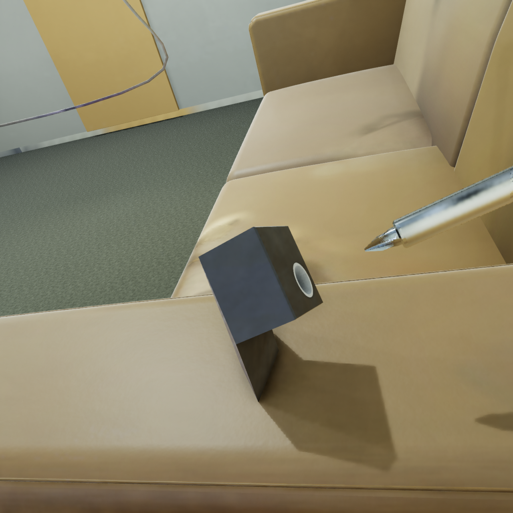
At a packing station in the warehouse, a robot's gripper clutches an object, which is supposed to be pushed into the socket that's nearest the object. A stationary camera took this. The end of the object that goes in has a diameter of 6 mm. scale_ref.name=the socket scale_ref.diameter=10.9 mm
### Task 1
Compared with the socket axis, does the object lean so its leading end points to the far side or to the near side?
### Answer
near side

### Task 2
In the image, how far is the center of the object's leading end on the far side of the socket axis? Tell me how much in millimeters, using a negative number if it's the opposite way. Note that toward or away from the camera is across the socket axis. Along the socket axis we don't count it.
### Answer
-4

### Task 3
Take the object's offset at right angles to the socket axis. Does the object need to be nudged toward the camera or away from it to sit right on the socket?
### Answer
Away from it

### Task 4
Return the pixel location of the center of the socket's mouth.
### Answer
(303, 279)

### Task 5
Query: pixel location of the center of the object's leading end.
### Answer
(364, 250)

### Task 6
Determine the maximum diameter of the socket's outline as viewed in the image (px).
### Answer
32 px

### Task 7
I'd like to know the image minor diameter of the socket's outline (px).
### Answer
11 px

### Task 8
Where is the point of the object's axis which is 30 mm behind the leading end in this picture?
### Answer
(460, 207)

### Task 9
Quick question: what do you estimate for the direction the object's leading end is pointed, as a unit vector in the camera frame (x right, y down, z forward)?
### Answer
[-0.85, 0.41, 0.33]

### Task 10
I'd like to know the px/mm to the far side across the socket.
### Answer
1.0

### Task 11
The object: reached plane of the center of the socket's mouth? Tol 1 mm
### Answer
no

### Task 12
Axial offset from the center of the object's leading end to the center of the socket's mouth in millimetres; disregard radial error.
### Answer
24 mm

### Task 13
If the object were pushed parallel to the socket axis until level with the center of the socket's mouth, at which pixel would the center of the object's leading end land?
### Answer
(298, 280)

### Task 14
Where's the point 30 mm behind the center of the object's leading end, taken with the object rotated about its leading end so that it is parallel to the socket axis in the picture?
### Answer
(460, 205)

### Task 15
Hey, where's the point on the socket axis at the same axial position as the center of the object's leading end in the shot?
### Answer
(367, 250)

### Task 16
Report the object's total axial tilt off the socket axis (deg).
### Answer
5 deg
